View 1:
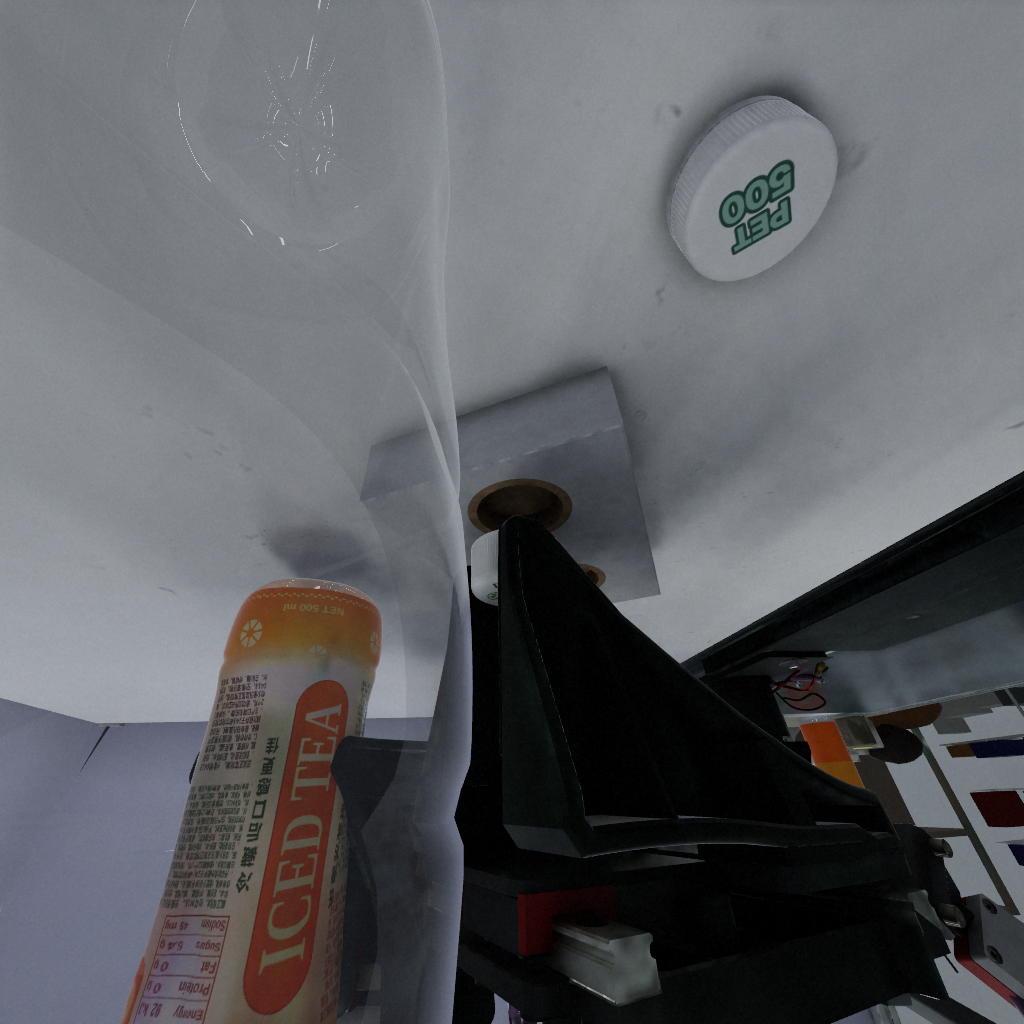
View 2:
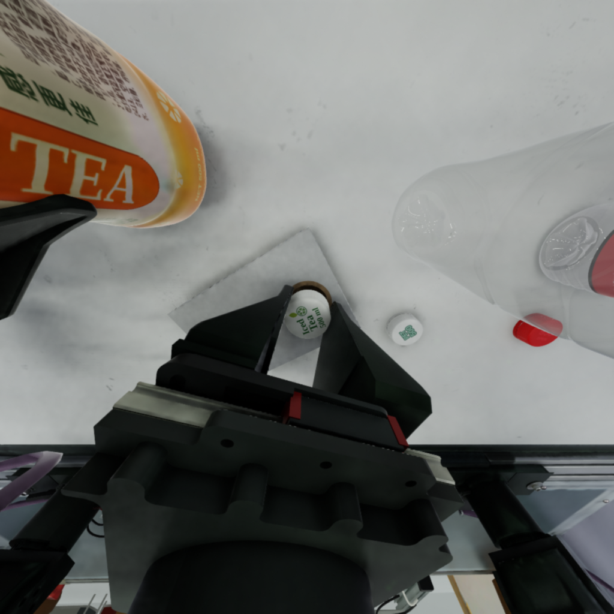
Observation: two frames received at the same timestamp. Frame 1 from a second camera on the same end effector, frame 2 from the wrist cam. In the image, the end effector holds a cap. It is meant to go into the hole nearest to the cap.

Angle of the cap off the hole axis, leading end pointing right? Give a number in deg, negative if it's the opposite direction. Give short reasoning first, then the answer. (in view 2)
Leading end at [307, 309]
10 mm back along its center line: [307, 316]
If it were straight, that would be at [308, 316]
The difference has a component of 0.4 px left
At about 1.51 px/mm, that's 0.4 / 1.51 = 0.3 mm
Its rear end leans asin(0.3 / 10) = 2° that way, so its leading end points right
=> 2

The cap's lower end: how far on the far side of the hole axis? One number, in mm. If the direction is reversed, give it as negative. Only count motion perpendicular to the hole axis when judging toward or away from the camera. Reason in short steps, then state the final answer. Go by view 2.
View 2: leading end at [307, 309], hole at [307, 304]
View 1: leading end at [515, 550], hole at [520, 512]
Let g be the gap along the axis, d the offset away from view 2's camera, and s the offset to the right in view 2
s ≈ -0.4 mm
In view 2 it looks 4.1 mm out along the axis: 0.4 g + 0.92 d = 4.1
In view 1 it looks 13.0 mm out along the axis: 0.82 g + 0.09 d - 0.57 s = 13.0
Solving: g = 15.8 mm, d = -2.4 mm
=> -2.4

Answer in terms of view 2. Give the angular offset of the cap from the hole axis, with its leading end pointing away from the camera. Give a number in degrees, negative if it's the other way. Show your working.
Leading end at [307, 309]
10 mm back along its center line: [307, 316]
If it were straight, that would be at [308, 316]
The difference has a component of 0.1 px closer to the camera
At about 1.34 px/mm, that's 0.1 / 1.34 = 0.1 mm
Its rear end leans asin(0.1 / 10) = 1° that way, so its leading end points farther from the camera
=> 1

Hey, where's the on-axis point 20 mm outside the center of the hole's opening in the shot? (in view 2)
[308, 315]

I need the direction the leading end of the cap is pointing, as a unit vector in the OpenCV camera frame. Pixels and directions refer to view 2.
[0.01, -0.40, 0.92]

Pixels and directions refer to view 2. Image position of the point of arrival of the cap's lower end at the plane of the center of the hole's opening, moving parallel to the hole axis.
[307, 301]

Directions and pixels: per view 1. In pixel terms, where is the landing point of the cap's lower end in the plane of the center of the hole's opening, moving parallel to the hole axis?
[513, 512]

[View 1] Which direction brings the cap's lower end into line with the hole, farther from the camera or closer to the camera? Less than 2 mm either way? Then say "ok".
ok
